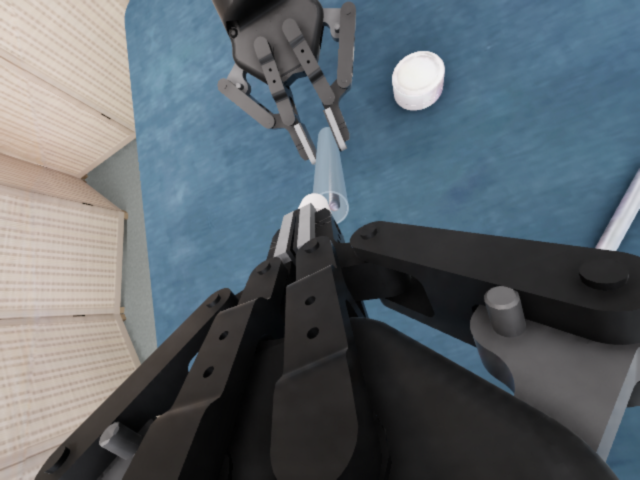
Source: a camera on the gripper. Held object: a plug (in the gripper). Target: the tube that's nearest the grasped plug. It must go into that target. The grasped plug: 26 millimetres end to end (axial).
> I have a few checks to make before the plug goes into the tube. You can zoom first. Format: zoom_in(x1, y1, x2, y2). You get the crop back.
zoom_in(250, 140, 380, 270)
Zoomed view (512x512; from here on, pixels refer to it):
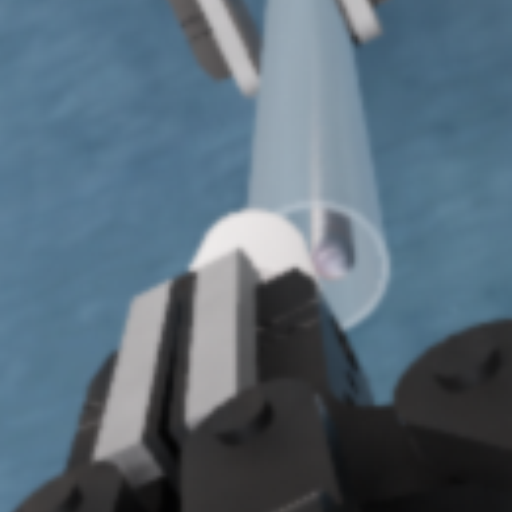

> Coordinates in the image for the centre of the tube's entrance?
(315, 271)

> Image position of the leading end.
(254, 260)

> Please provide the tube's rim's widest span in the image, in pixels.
130

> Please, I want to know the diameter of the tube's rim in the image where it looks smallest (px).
119

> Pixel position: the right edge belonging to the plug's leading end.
(309, 260)

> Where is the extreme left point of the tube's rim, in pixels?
(249, 271)

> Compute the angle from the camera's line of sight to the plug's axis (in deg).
23

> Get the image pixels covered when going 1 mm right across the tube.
7.0

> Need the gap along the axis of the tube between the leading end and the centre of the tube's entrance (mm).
1.7

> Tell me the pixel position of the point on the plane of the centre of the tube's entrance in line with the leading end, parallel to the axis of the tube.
(255, 255)

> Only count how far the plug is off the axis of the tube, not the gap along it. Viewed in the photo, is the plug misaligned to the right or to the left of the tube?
Left

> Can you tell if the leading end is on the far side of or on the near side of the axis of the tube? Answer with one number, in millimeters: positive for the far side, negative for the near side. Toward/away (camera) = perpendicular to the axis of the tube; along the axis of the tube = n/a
-2.4

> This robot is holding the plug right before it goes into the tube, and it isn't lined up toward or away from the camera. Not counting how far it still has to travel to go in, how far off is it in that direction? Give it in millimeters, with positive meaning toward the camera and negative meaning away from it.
+2.4 mm
